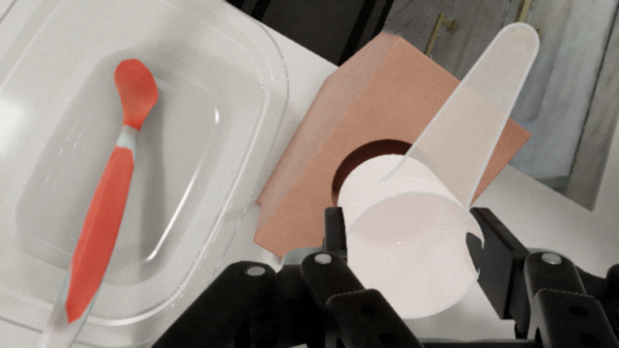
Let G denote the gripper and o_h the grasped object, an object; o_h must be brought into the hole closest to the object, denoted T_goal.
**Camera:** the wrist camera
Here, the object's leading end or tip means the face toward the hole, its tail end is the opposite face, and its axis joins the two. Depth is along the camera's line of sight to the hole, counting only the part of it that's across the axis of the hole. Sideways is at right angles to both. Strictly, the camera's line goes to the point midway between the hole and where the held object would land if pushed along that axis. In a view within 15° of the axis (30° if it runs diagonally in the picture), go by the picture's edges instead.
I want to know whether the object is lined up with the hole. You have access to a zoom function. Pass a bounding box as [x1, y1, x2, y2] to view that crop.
[280, 100, 490, 310]
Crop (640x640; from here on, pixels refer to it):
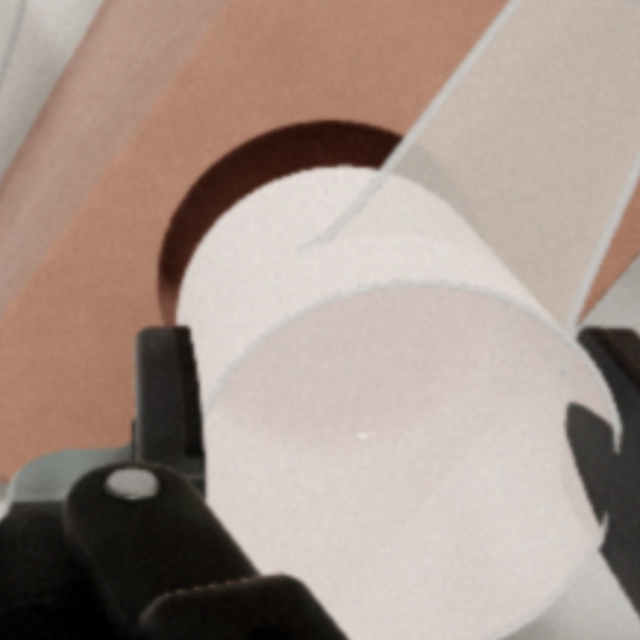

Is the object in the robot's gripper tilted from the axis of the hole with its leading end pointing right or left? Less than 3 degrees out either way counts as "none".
none

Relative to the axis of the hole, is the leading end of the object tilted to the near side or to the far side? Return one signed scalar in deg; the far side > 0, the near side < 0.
0

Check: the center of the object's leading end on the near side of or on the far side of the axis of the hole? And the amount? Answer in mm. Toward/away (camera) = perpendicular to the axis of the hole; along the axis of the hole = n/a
3.6 mm to the far side
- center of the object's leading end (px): (331, 309)
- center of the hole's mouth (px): (321, 279)
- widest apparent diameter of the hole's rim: 331 px
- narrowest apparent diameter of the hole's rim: 300 px
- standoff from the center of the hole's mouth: 3.0 mm
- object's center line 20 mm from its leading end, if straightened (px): (357, 370)
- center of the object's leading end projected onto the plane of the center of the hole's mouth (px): (327, 301)
